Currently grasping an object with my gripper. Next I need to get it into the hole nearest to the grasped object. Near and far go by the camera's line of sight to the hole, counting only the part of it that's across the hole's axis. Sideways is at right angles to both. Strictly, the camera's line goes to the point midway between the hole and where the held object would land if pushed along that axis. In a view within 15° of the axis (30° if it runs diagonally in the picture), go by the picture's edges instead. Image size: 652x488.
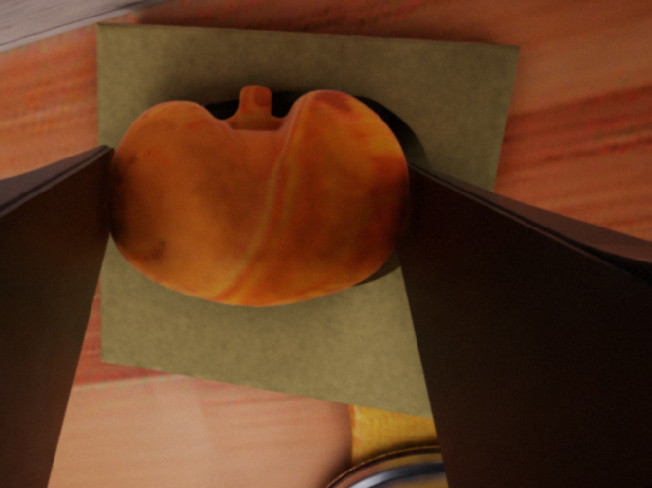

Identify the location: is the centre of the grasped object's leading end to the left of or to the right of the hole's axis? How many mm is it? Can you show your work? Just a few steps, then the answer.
Leading end at [254, 193], hole at [287, 196]
Gap along the axis ≈ 8.9 mm
Pushed straight in, it lands at [261, 184]
Its miss has a component of 28.1 px left
Scale that way ≈ 4.19 px/mm
Offset = 28.1 / 4.19 = 6.7 mm
So: 6.7 mm left
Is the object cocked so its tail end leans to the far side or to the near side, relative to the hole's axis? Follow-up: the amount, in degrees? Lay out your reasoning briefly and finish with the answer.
Leading end at [254, 193]
20 mm back along its center line: [260, 215]
If it were straight, that would be at [236, 220]
The difference has a component of 15.9 px to the near side
At about 4.83 px/mm, that's 15.9 / 4.83 = 3.3 mm
Its tail end leans asin(3.3 / 20) = 9° that way, so its leading end points to the far side
So: 9° to the near side
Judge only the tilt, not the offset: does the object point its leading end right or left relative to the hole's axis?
left
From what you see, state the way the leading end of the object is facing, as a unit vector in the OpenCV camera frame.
[-0.01, -0.23, 0.97]
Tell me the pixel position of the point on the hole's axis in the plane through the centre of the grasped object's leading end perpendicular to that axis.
[281, 206]
